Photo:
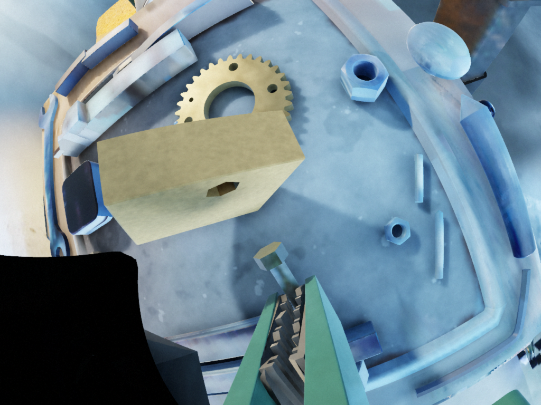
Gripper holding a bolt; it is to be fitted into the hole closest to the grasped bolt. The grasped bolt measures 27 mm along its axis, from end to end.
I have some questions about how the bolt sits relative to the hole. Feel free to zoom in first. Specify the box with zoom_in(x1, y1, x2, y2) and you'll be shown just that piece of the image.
zoom_in(140, 100, 350, 310)
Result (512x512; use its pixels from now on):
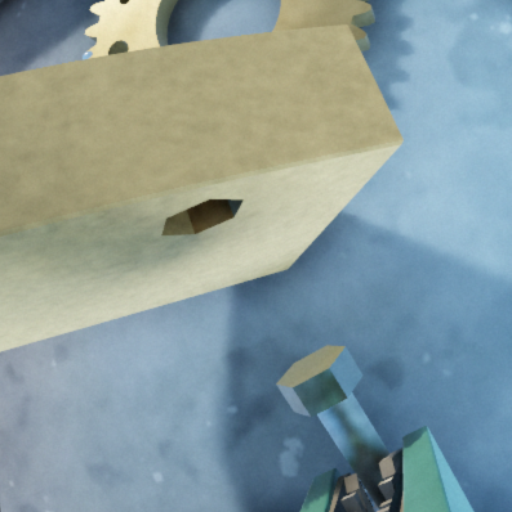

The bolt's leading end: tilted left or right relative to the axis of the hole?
left

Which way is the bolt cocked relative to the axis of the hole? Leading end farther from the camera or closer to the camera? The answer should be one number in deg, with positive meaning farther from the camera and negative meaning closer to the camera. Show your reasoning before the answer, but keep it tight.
If it were straight, the bolt would be seen about 87° from end-on
It's seen about 107° from end-on
Its rear end leans 107 - 87 = 20° farther from the camera, so its leading end points closer to the camera
Answer: -20
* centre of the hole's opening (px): [201, 217]
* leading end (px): [310, 365]
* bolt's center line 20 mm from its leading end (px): [378, 472]
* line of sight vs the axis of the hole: 71°
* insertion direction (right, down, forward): [-0.36, -0.91, 0.22]
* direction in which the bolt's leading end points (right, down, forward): [-0.50, -0.85, -0.15]
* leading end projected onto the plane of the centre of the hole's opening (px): [247, 201]
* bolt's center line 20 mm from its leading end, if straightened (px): [362, 497]
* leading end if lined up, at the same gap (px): [262, 383]
